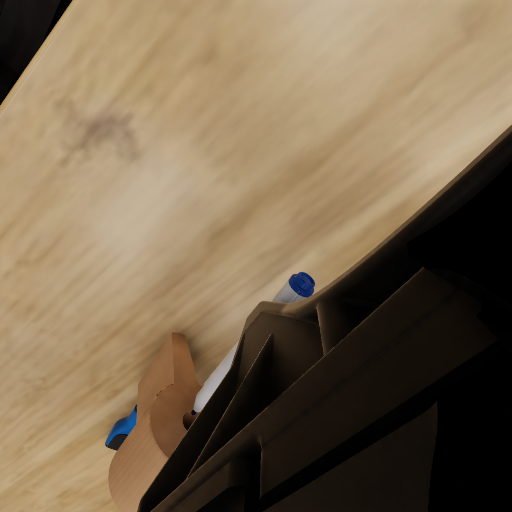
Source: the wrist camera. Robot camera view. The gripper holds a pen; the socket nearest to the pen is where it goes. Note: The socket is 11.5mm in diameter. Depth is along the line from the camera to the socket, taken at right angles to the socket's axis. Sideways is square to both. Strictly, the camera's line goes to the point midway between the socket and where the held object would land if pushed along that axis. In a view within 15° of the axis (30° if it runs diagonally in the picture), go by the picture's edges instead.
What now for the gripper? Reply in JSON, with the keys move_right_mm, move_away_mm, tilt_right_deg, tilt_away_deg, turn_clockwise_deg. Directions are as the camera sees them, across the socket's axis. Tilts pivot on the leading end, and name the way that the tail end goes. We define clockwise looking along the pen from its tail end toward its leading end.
{"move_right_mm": 2.9, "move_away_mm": -2.6, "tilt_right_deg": -1, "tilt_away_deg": 4, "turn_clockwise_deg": 0}
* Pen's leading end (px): [192, 413]
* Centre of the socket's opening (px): [193, 422]
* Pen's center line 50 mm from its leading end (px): [243, 354]
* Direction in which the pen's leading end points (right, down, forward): [-0.51, 0.72, 0.47]
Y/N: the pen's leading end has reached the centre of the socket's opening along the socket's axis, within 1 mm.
Yes
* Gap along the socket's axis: 1 mm
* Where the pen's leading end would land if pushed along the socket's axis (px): [192, 414]
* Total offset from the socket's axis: 4 mm
